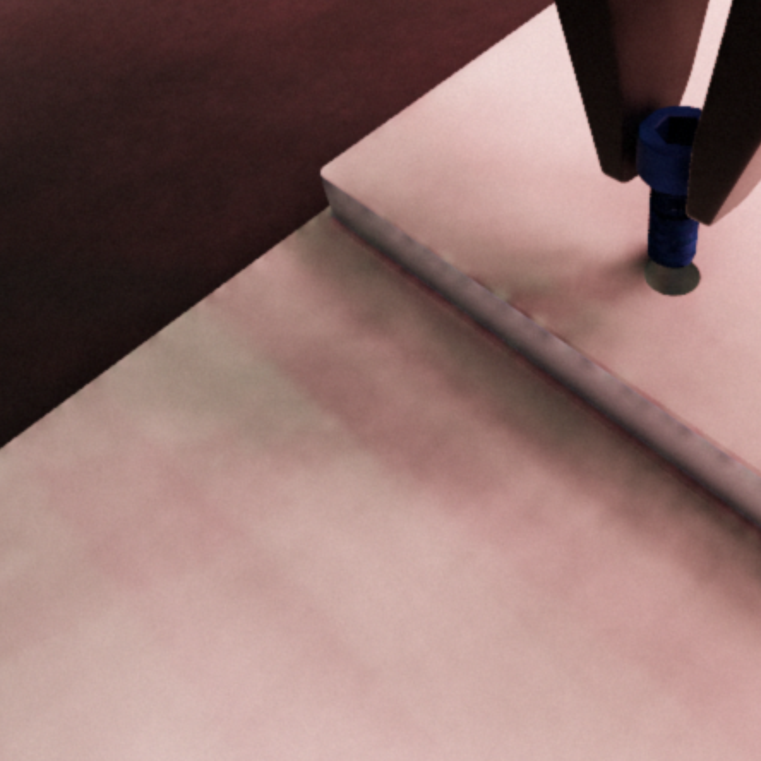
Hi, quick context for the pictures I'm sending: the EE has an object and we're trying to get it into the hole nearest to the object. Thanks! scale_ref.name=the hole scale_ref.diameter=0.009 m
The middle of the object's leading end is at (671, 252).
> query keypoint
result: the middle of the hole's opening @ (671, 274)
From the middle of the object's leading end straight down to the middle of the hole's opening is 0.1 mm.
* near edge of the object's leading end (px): (670, 270)
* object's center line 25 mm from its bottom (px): (679, 147)
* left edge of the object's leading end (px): (646, 250)
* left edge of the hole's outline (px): (644, 271)
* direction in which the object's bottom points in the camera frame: [0.19, 0.72, 0.66]
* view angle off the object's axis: 41 deg
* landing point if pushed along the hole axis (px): (671, 253)

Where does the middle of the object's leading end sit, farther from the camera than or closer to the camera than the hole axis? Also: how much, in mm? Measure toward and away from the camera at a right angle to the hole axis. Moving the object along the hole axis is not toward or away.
farther, 5 mm

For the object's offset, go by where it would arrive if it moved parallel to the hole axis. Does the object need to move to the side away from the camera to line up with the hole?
No
